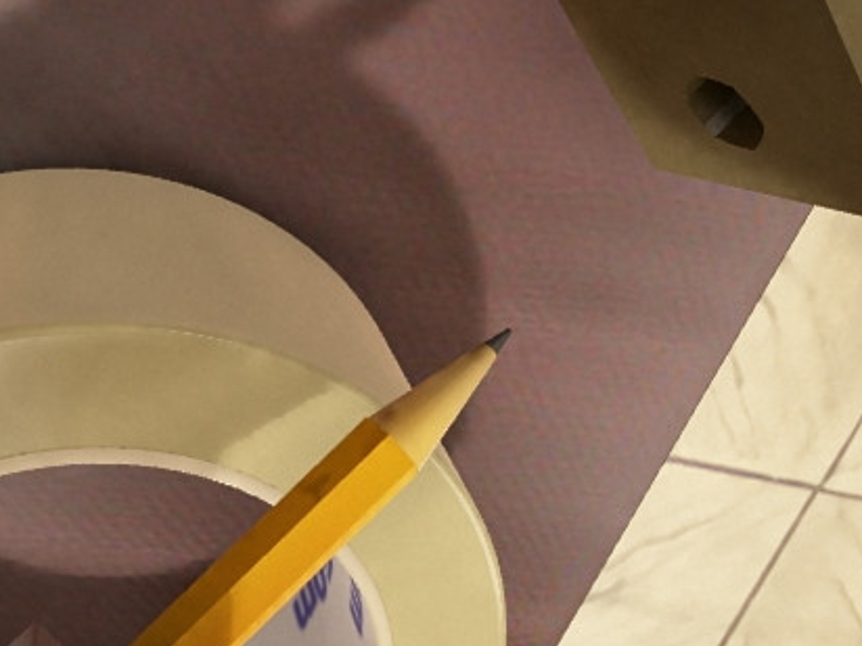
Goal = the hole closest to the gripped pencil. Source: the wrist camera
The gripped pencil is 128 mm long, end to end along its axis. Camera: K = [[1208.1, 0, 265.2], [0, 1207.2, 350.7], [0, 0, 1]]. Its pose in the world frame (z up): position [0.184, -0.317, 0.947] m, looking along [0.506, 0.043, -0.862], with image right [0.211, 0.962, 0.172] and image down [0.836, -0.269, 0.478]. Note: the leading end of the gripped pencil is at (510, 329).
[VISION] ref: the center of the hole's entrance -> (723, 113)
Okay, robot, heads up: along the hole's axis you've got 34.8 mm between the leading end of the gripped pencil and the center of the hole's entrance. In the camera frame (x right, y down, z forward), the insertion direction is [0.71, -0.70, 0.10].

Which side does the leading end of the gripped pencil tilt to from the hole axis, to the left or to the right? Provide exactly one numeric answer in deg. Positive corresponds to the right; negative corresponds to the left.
1

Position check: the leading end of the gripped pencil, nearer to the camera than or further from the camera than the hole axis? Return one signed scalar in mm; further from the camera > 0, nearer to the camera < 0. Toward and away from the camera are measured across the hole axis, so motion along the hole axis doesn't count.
-4

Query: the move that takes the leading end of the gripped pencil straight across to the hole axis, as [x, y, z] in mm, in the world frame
[2.6, 0.1, -3.1]

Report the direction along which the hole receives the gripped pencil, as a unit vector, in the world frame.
[-0.38, 0.87, -0.30]

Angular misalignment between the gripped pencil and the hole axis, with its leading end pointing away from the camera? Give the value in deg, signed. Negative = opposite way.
0

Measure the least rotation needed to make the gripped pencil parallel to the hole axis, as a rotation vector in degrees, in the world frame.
[0, 0, 1]

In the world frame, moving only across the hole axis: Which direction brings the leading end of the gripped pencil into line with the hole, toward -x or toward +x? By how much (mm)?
+x, 3 mm

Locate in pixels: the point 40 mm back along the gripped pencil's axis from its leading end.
(226, 606)

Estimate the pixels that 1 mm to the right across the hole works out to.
9.3
